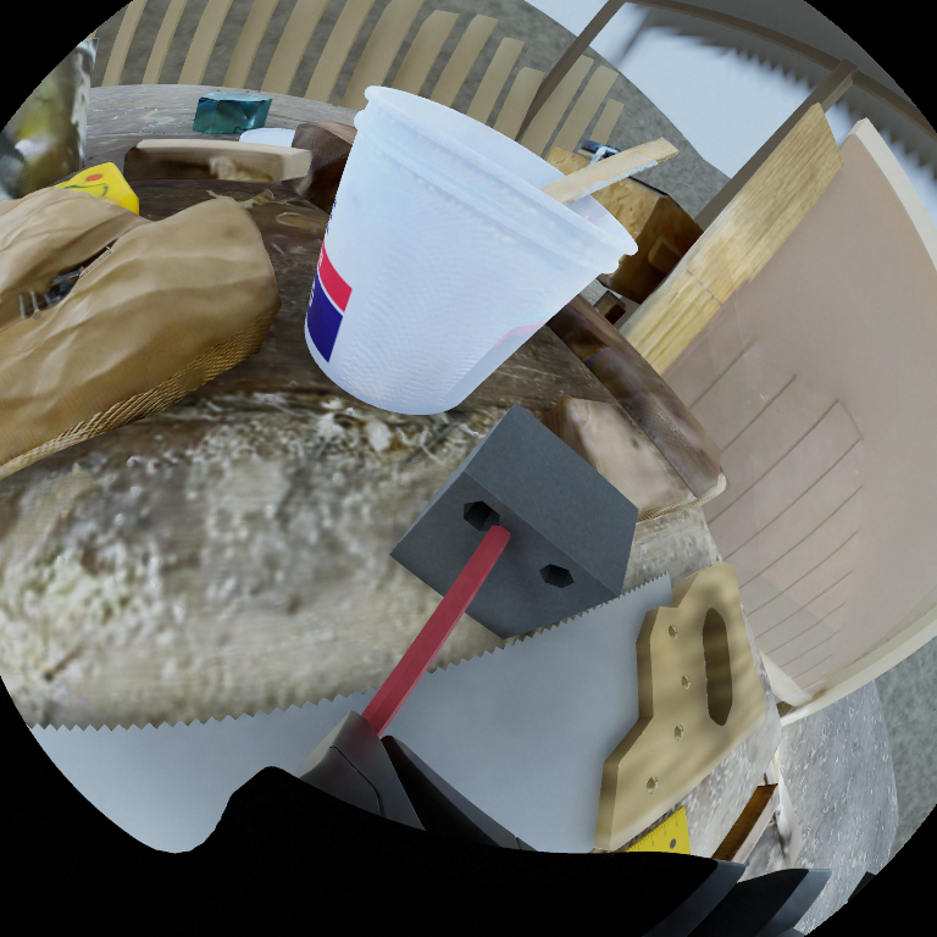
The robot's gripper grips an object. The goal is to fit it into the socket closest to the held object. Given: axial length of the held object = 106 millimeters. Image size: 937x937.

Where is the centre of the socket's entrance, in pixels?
(481, 516)
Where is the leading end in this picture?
(500, 532)
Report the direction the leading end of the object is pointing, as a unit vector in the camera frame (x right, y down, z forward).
[0.49, -0.62, 0.61]
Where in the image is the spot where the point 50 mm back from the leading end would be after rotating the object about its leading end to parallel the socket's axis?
(401, 702)
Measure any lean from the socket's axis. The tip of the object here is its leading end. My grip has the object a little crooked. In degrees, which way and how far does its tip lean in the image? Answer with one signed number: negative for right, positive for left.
-3°
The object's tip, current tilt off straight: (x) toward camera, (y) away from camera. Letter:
x
